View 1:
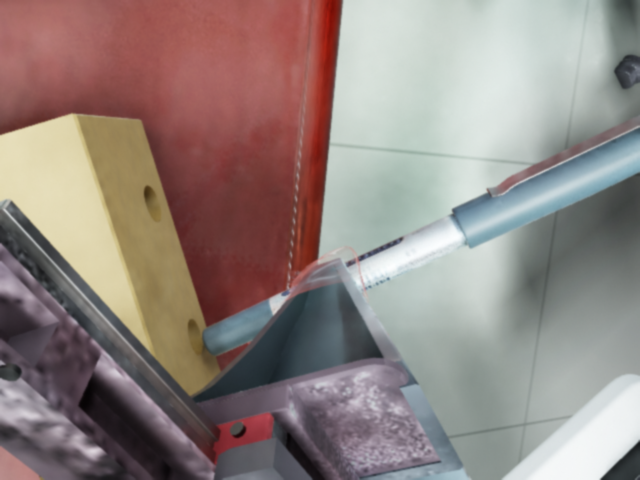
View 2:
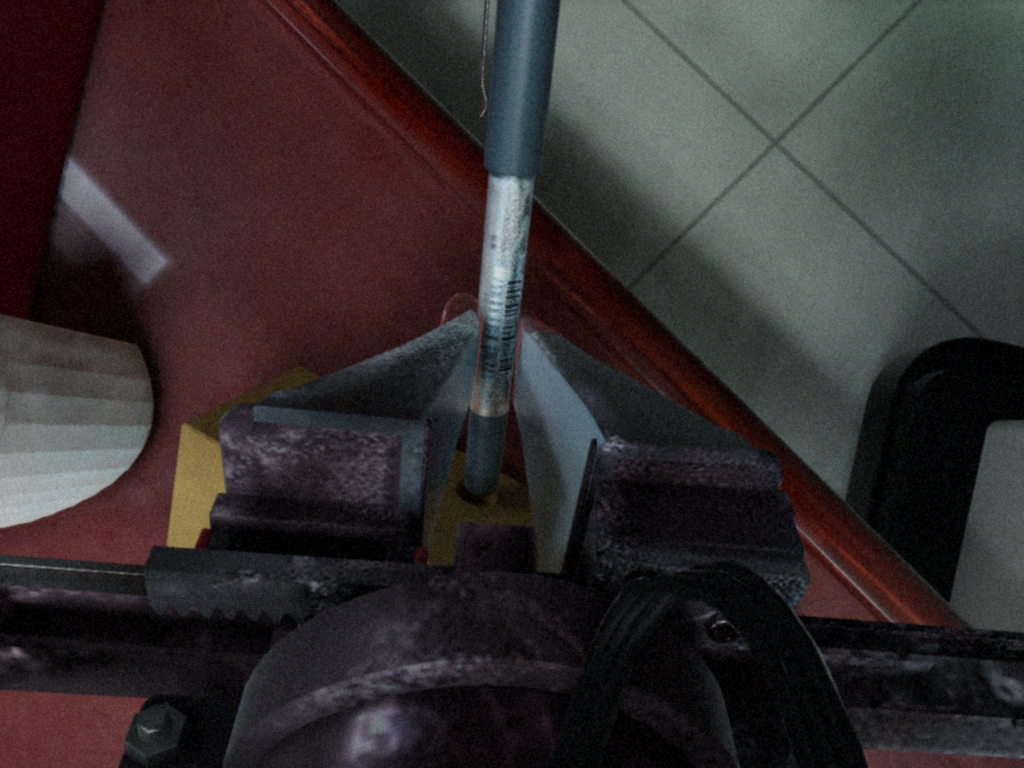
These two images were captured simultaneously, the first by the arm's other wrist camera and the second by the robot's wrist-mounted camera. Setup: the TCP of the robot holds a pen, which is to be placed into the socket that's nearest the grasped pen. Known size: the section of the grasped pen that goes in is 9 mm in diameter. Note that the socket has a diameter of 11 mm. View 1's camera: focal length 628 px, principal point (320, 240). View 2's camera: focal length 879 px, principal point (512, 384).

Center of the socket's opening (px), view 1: (195, 336)
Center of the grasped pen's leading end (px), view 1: (208, 343)
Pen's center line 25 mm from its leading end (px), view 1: (285, 308)
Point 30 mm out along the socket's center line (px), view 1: (292, 311)
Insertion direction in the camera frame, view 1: [-0.96, 0.26, 0.10]
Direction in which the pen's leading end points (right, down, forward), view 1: [-0.89, 0.42, 0.17]
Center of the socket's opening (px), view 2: (476, 492)
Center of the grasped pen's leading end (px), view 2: (481, 487)
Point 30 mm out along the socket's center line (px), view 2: (509, 392)
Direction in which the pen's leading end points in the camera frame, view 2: [-0.10, 0.89, 0.45]
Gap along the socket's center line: 5 mm
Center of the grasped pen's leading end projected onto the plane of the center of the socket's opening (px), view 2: (476, 501)
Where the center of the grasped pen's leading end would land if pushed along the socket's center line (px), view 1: (194, 346)
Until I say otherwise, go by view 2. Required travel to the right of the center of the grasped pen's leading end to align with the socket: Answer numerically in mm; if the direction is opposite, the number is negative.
-1
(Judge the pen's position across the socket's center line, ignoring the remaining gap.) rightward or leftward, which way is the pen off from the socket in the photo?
rightward
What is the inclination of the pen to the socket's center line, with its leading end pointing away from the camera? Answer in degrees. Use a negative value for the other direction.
0
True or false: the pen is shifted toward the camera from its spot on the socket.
True
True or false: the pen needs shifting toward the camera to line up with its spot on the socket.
False
